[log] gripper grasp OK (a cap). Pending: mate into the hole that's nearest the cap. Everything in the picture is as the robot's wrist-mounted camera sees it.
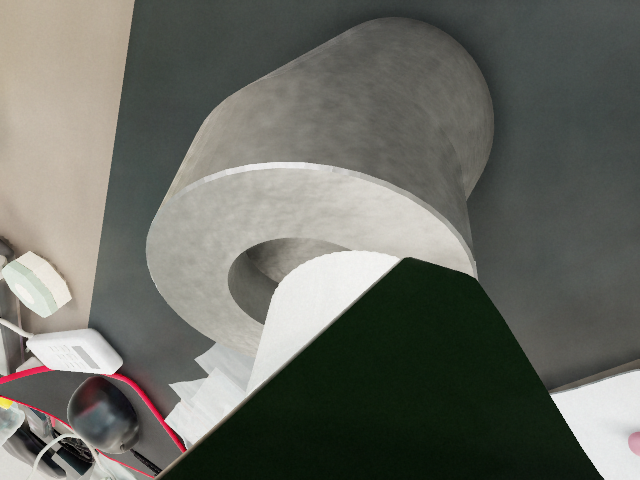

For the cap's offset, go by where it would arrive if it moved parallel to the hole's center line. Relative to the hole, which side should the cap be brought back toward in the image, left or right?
Left

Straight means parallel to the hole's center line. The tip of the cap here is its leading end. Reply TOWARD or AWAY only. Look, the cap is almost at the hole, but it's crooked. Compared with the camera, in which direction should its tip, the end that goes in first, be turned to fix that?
TOWARD

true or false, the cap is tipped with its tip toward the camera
false

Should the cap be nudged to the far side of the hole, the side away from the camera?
Yes
